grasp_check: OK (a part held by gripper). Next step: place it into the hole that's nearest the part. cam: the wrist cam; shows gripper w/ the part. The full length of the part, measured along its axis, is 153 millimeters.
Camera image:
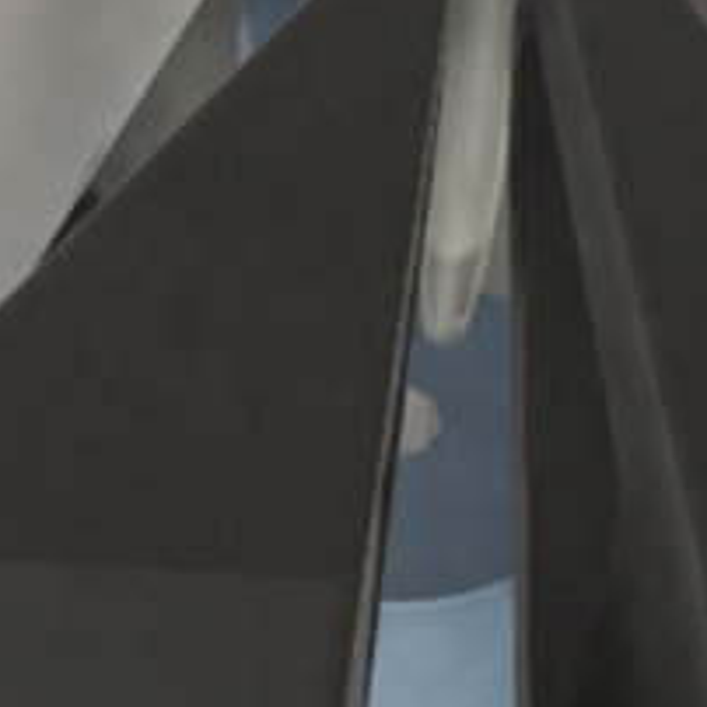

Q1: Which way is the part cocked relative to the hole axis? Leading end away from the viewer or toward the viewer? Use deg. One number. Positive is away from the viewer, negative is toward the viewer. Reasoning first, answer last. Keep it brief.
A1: If it were straight, the part would be seen about 47° from end-on
It's seen about 40° from end-on
Its back end leans 47 - 40 = 7° toward the viewer, so its leading end points away from the viewer
Answer: 7

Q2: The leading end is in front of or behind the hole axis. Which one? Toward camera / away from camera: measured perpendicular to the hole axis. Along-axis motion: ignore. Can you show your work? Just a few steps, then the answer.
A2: Leading end at (443, 332), hole at (394, 418)
Gap along the axis ≈ 9.1 mm
Pushed straight in, it lands at (435, 408)
Its miss has a component of 14.7 px away from the viewer
Scale that way ≈ 8.37 px/mm
Offset = 14.7 / 8.37 = 1.8 mm
Answer: behind

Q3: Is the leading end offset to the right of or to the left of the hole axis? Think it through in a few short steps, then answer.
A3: Leading end at (443, 332), hole at (394, 418)
Gap along the axis ≈ 9.1 mm
Pushed straight in, it lands at (435, 408)
Its miss has a component of 39.6 px to the right
Scale that way ≈ 10.89 px/mm
Offset = 39.6 / 10.89 = 3.6 mm
Answer: right
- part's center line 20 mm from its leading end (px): (462, 170)
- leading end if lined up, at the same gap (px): (402, 342)
